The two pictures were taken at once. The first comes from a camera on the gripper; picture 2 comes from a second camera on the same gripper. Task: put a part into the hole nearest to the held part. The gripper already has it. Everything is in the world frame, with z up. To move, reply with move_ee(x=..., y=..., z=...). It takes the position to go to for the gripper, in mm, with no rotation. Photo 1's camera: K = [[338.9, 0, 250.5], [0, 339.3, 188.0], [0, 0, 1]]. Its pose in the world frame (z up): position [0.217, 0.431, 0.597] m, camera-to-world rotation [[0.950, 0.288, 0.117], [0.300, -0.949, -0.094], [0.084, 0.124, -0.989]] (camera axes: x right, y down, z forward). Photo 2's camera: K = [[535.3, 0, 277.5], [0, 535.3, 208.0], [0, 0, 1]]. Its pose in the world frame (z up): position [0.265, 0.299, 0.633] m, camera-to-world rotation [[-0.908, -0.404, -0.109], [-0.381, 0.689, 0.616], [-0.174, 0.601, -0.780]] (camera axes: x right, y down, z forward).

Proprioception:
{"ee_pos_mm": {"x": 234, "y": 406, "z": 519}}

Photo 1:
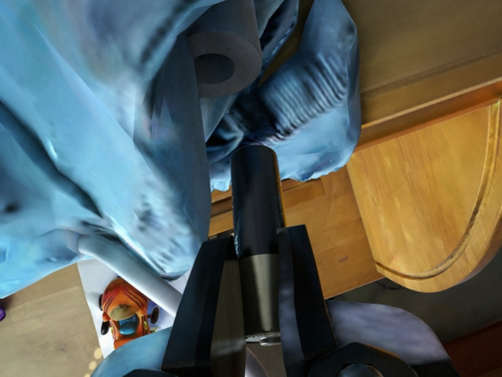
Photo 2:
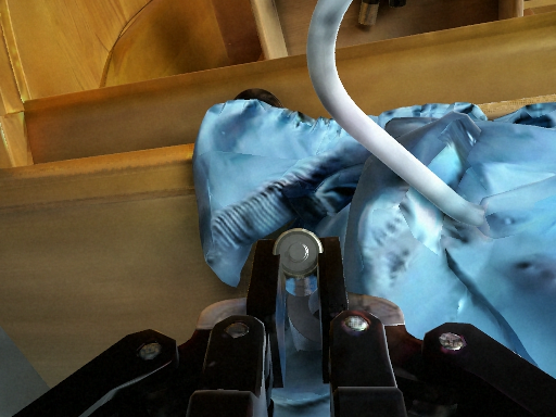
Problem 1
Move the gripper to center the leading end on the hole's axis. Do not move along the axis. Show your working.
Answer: Now at {"x": 234, "y": 406, "z": 519}
Move by {"x": -8, "y": -5, "z": -2}
x: 234 - 8 = 226
y: 406 - 5 = 401
z: 519 - 2 = 517
So: move_ee(x=226, y=401, z=517)
